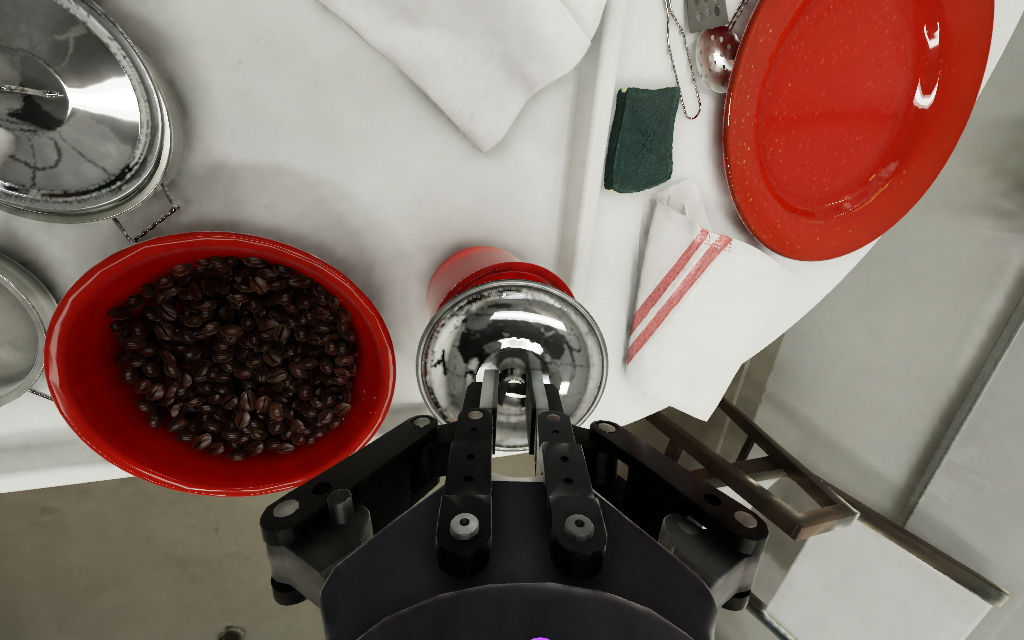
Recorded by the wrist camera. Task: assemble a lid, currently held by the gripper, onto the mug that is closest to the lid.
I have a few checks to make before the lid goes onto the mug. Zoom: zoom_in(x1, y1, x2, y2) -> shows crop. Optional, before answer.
zoom_in(240, 200, 610, 570)
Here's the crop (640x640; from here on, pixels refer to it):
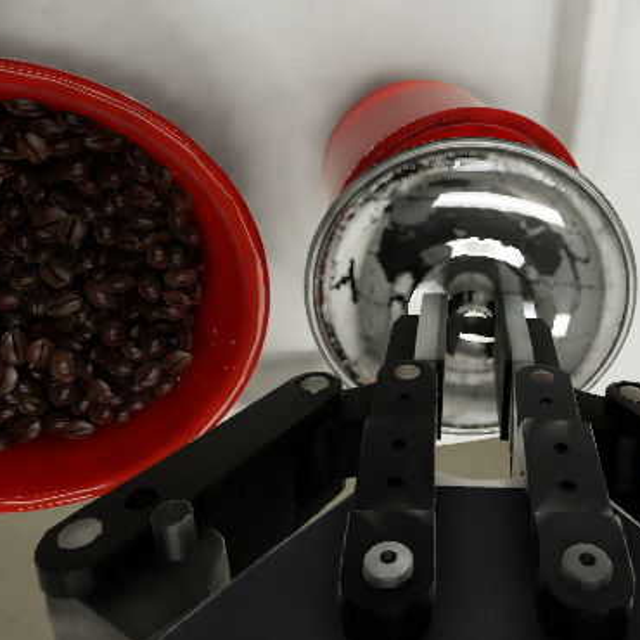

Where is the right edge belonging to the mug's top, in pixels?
(591, 230)

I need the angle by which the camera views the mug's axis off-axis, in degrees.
30°

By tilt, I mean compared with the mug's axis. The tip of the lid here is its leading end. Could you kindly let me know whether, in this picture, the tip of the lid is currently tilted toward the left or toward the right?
The tip is tilted toward the right.

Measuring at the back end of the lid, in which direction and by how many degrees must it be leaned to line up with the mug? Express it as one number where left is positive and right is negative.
-16°

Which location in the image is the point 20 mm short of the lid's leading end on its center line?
(472, 331)

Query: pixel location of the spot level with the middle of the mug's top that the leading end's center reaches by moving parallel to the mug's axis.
(441, 247)

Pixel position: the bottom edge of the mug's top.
(467, 360)

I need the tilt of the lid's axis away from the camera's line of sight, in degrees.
28°

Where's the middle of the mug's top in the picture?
(467, 245)

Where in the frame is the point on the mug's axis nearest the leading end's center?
(500, 293)

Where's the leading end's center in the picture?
(471, 295)
